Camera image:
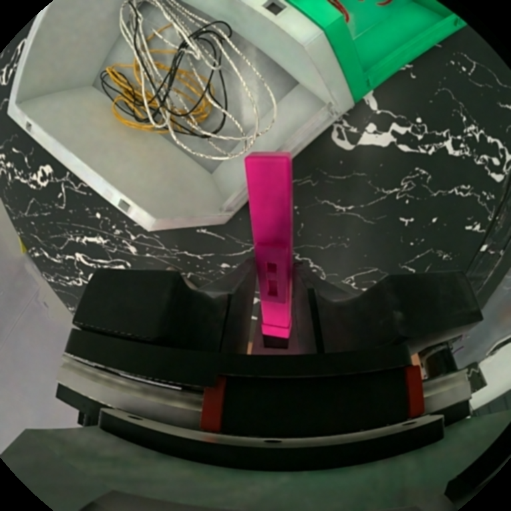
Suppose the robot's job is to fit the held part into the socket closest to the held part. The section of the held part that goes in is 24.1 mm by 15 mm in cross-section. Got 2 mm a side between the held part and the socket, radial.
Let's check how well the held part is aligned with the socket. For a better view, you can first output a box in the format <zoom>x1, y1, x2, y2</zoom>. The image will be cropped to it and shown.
<zoom>210, 240, 340, 370</zoom>
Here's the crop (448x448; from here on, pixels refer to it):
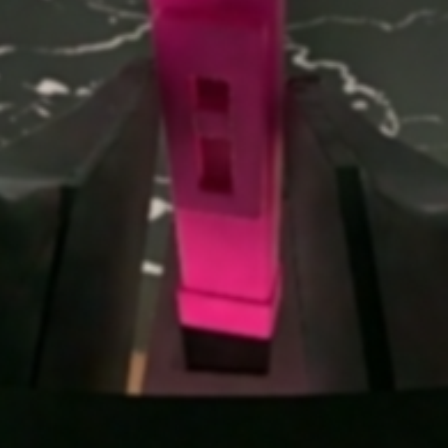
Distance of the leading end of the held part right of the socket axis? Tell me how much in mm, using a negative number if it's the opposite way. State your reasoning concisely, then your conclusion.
Leading end at (231, 309), socket at (222, 344)
Gap along the axis ≈ 19.4 mm
Pushed straight in, it lands at (232, 344)
Its miss has a component of 9.9 px right
Scale that way ≈ 3.5 px/mm
Offset = 9.9 / 3.5 = 2.8 mm
=> 2.8
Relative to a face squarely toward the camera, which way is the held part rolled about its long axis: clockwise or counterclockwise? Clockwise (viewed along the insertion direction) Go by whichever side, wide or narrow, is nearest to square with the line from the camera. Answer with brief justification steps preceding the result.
Across its leading end, its midline runs from (187, 302) to (275, 316)
Square to the camera, that would run from (185, 310) to (276, 307)
So it's rolled about 13° clockwise
=> Clockwise
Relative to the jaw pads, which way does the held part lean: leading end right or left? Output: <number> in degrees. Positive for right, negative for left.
2
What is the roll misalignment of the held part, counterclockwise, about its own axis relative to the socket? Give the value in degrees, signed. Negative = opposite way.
-7
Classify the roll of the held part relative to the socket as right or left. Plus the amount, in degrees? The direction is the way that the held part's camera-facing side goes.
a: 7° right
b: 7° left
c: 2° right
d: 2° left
b
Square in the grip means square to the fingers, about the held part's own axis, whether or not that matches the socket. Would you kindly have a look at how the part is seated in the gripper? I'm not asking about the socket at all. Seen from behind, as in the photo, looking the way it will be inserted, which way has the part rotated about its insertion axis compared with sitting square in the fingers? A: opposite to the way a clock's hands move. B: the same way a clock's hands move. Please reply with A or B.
B
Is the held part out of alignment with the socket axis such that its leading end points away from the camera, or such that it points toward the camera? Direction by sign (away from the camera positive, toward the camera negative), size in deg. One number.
0
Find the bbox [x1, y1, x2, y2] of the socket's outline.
[169, 313, 273, 376]
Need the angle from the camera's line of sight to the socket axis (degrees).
29
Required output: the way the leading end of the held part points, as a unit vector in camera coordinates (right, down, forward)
[0.09, 0.77, 0.63]
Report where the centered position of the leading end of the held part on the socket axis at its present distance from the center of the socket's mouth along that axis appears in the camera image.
(220, 310)
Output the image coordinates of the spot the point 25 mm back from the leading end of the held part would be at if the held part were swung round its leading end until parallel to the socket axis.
(228, 255)
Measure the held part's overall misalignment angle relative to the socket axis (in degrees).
1
